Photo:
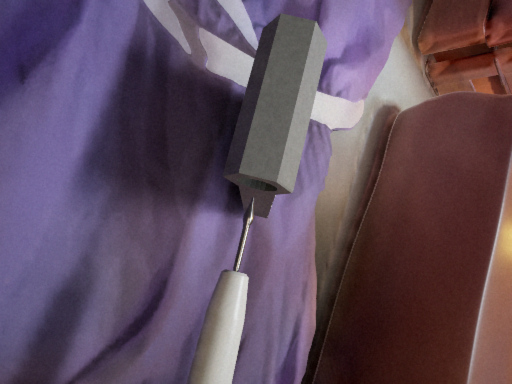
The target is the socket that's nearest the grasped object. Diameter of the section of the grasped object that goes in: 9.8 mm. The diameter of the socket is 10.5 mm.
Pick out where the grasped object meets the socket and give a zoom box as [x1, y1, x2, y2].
[150, 140, 360, 350]
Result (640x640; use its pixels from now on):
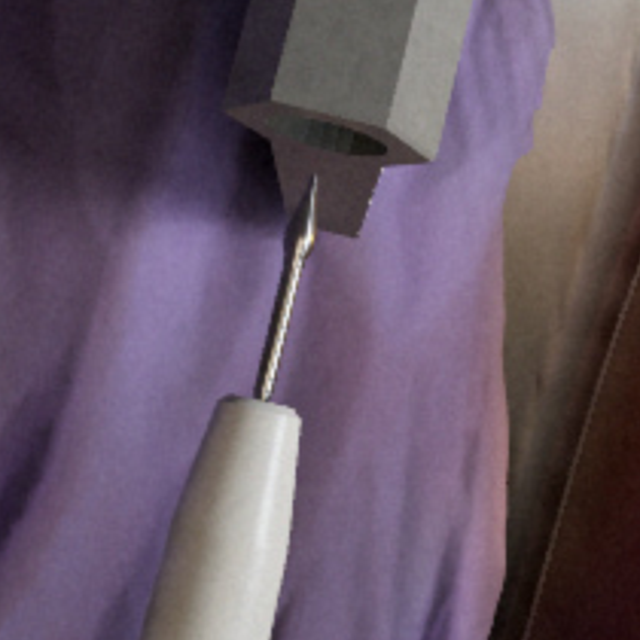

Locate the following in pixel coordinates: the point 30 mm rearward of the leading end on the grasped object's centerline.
(230, 534)

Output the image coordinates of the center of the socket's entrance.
(327, 136)

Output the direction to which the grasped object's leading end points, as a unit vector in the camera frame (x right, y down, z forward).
[0.22, -0.95, 0.22]

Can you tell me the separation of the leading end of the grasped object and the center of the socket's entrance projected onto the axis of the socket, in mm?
3.0 mm

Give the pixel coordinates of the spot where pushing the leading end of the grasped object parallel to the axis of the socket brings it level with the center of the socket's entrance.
(323, 140)

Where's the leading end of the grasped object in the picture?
(314, 173)

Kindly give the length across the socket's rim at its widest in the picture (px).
126 px

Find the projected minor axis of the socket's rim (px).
28 px

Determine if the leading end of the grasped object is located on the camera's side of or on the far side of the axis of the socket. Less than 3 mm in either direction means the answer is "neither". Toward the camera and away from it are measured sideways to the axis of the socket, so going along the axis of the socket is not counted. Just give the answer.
neither

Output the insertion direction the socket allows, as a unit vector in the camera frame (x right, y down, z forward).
[0.24, -0.95, 0.20]
